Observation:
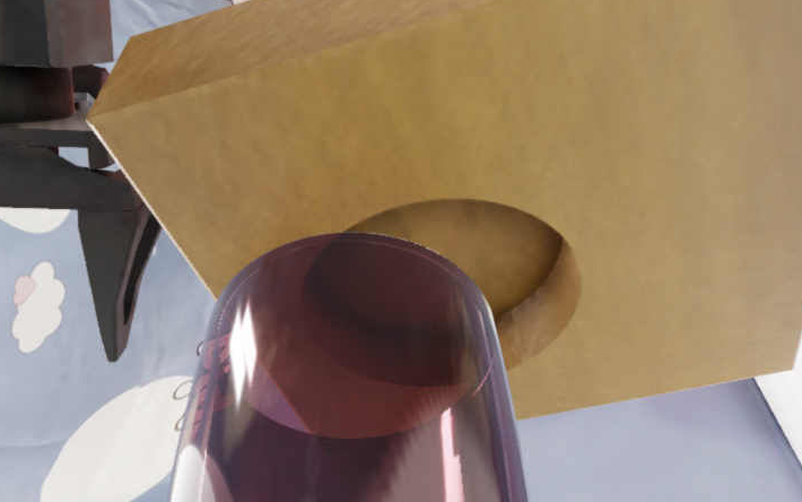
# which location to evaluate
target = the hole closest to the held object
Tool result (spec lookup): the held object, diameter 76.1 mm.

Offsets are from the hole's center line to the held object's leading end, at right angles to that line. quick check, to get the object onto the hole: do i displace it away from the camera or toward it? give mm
toward the camera, 1.7 mm
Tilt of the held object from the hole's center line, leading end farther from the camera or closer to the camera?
Farther
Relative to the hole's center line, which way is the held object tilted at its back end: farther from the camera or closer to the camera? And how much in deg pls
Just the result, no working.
9° closer
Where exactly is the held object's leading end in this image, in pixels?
[352, 350]
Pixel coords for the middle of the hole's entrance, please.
[440, 306]
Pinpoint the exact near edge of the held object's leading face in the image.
[338, 231]
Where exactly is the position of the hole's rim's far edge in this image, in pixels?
[440, 386]
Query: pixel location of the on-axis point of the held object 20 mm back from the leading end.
[351, 409]
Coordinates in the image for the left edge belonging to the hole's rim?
[301, 315]
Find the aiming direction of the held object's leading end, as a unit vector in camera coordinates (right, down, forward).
[-0.03, -0.55, 0.83]
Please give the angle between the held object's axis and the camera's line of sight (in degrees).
44
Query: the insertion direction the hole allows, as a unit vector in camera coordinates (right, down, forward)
[-0.04, -0.68, 0.74]
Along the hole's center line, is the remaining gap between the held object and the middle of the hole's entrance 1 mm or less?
No
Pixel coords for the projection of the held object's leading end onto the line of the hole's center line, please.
[445, 340]
